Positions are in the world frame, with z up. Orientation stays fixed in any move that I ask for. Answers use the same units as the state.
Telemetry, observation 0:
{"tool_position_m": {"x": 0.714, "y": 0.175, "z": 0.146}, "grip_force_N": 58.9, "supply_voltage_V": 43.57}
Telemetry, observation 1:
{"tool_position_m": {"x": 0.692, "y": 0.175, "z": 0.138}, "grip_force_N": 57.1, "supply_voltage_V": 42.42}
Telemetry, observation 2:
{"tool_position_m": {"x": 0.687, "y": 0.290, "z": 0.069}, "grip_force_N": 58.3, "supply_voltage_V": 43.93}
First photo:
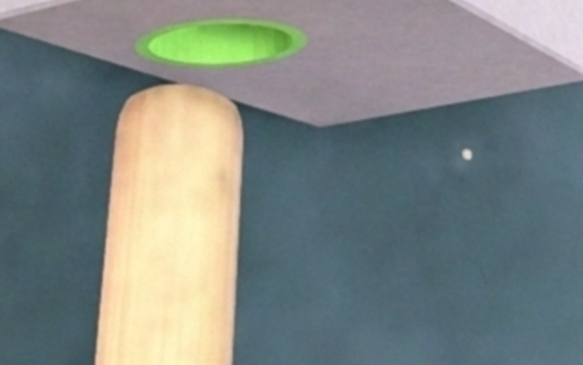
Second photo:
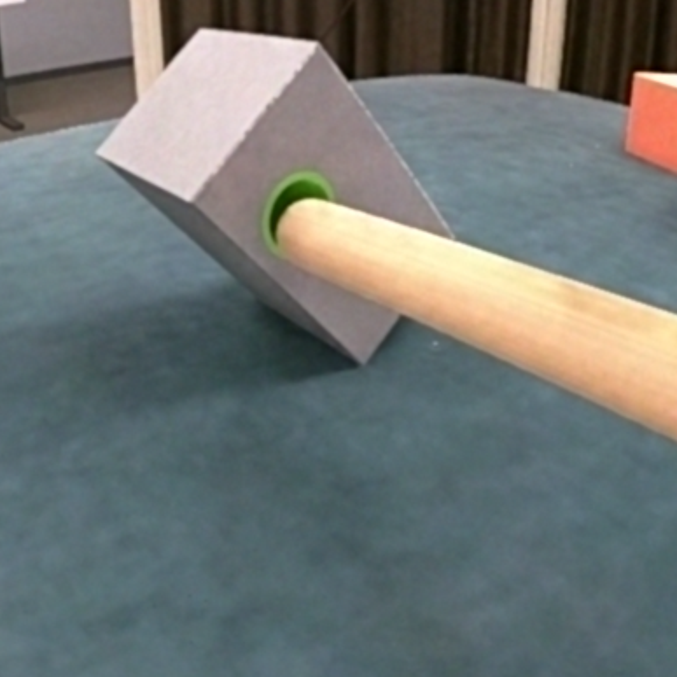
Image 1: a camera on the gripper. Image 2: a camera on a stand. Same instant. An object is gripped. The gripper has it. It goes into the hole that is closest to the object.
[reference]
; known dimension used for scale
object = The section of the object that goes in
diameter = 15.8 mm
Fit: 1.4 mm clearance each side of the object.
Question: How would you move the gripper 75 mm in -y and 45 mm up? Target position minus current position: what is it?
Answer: {"x": 0.000, "y": -0.075, "z": 0.045}
